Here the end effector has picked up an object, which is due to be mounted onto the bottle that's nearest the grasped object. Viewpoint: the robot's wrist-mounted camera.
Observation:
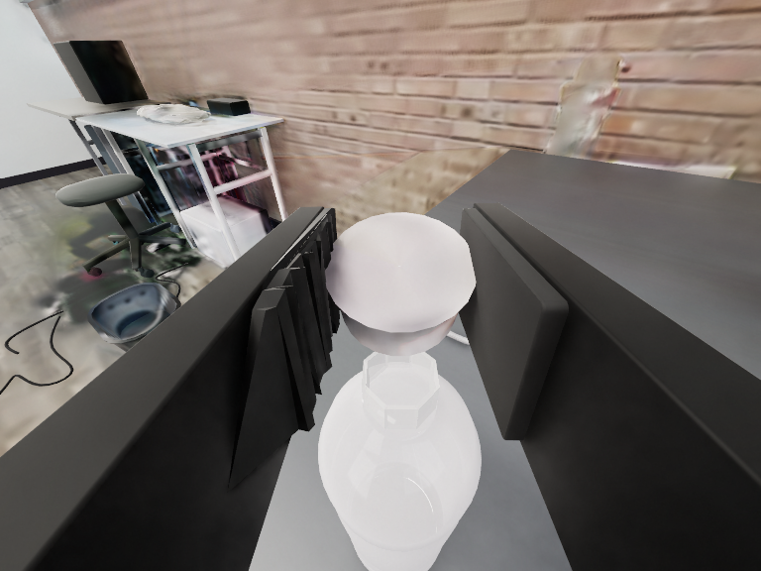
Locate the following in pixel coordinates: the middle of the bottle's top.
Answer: [399, 373]
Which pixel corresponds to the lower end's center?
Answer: [398, 301]
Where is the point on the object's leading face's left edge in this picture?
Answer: [341, 300]
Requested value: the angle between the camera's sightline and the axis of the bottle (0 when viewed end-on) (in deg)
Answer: 33
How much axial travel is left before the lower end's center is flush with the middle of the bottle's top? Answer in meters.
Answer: 0.0283 m
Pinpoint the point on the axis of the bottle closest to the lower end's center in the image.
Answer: [401, 311]
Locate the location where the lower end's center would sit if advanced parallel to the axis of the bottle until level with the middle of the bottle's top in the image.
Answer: [397, 362]
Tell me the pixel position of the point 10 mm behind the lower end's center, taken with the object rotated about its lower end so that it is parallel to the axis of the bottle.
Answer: [399, 272]
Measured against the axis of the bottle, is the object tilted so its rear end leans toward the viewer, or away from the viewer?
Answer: toward
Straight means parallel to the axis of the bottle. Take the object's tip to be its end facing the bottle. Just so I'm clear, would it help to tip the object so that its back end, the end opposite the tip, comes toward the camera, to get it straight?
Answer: No
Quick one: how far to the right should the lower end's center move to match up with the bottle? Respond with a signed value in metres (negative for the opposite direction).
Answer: 0.0008
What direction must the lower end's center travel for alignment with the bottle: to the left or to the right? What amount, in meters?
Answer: 0.0008 m right
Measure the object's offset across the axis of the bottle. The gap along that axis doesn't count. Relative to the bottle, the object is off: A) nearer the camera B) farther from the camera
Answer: B
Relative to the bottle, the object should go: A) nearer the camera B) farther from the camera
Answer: A
